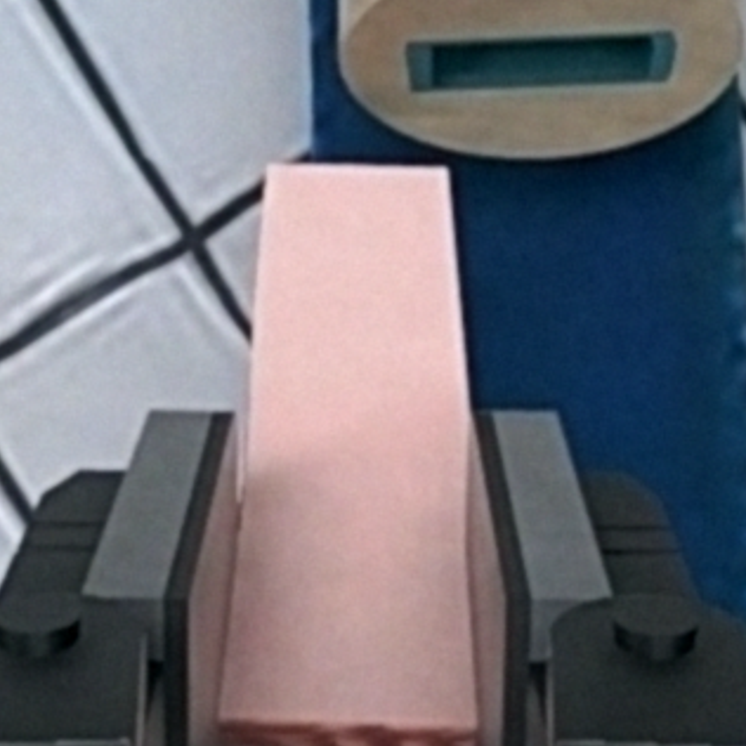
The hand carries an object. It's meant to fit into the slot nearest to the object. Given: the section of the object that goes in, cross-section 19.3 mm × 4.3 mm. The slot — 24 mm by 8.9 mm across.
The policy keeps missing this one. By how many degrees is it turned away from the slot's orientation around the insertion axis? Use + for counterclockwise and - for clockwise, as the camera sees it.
-6°

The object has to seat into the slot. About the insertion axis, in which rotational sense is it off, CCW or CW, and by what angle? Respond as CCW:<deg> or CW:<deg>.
CW:6

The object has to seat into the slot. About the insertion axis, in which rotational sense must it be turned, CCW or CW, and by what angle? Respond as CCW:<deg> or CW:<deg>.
CCW:6

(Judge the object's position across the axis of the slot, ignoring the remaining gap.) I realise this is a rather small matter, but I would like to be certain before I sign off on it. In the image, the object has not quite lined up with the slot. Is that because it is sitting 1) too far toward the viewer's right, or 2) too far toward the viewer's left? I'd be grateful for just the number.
2

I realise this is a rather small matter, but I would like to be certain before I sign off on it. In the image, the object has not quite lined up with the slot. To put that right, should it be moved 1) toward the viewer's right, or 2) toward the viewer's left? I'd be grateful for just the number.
1

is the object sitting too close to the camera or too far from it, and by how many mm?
too far from the camera, 3.6 mm

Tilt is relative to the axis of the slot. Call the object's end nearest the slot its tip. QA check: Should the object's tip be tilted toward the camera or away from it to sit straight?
The tip should be tilted 27° toward the camera.

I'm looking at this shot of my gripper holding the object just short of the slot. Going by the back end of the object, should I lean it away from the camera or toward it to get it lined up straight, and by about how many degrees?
Away from the camera, 27°
